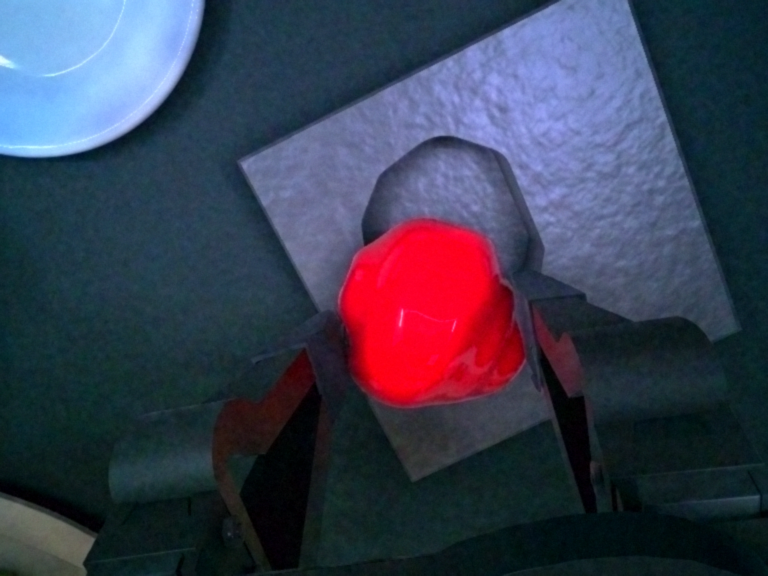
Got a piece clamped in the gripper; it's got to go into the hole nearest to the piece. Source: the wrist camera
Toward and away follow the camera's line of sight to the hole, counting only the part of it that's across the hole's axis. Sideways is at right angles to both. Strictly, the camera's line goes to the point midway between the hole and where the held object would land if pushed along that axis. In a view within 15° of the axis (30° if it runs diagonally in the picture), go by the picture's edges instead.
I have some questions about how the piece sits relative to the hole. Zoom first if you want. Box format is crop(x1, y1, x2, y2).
crop(150, 0, 620, 470)
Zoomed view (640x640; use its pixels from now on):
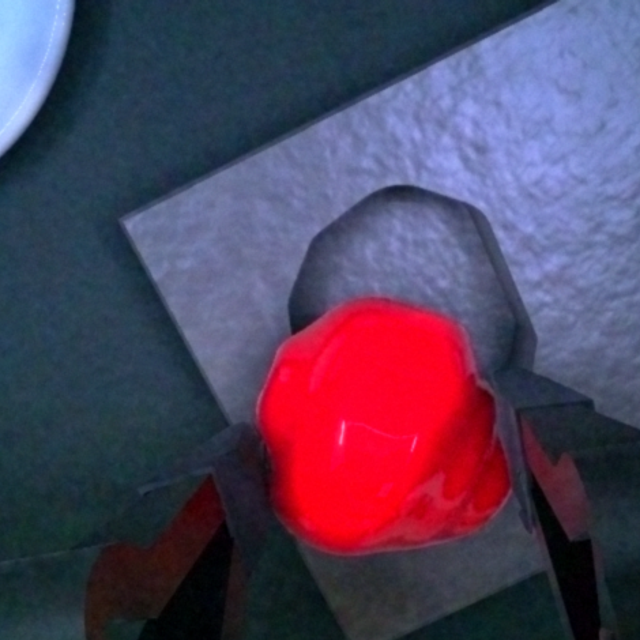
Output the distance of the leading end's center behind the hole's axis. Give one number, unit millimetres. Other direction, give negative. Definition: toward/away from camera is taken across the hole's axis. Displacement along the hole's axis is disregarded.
11.6
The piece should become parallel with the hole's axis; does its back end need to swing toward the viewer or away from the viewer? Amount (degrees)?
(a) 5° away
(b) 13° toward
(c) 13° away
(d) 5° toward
d
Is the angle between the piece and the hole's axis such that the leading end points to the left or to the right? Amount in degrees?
Right, 13°
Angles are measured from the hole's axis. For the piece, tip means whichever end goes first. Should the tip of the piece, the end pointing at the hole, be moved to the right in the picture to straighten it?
No
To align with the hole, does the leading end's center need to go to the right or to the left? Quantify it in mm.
Right, 15.4 mm
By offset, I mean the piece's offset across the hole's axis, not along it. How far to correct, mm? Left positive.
-15.4 mm
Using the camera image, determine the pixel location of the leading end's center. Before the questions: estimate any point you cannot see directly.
(387, 425)
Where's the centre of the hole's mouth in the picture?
(413, 323)
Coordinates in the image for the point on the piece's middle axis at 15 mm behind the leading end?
(386, 465)
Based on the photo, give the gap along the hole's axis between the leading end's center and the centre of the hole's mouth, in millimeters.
14.0 mm
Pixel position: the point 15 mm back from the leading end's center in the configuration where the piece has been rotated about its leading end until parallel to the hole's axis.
(398, 451)
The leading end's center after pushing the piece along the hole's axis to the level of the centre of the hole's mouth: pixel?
(377, 405)
